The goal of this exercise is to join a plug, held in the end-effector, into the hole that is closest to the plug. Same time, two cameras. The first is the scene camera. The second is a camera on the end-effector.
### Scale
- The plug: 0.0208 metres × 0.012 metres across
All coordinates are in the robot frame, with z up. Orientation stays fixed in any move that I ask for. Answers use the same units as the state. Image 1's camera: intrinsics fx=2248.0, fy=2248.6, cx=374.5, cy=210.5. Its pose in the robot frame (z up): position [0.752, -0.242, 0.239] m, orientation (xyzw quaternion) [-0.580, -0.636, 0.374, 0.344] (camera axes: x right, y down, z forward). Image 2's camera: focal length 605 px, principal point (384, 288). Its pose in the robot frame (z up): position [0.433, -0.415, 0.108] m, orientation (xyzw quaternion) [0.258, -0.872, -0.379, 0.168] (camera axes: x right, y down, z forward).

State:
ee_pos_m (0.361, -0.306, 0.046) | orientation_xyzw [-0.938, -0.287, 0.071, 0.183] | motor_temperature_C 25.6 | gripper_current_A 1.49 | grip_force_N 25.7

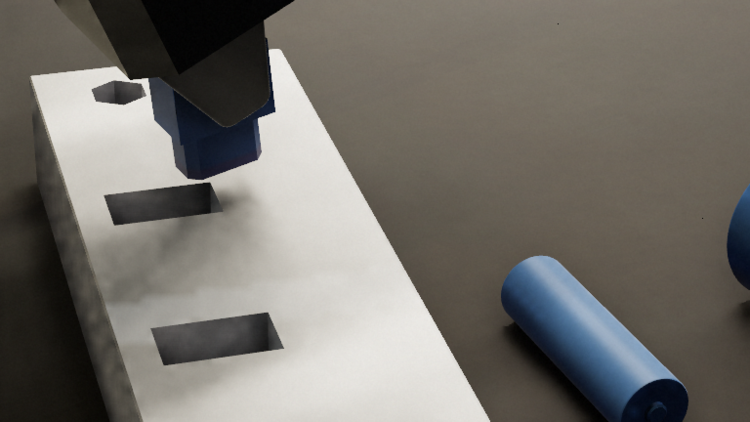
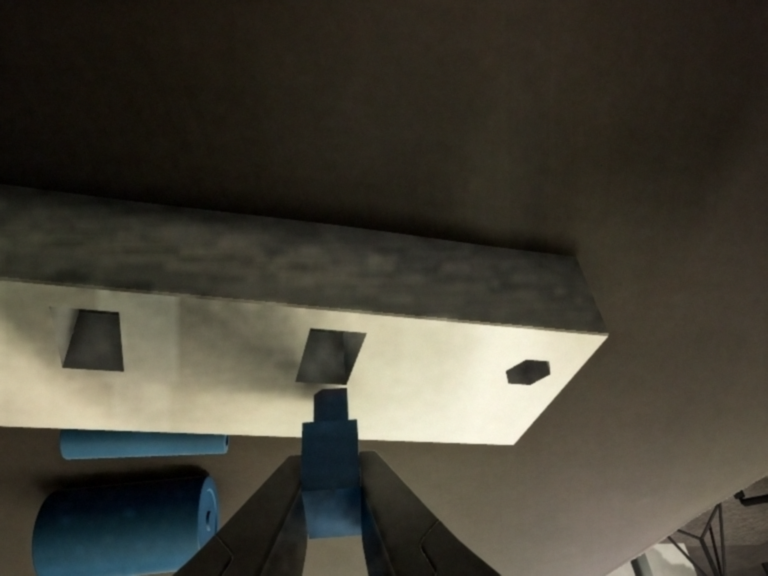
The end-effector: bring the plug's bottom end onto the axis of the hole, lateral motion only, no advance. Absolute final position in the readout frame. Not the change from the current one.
(0.368, -0.317, 0.046)
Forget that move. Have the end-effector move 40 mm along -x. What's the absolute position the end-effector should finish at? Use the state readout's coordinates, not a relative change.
(0.321, -0.306, 0.046)
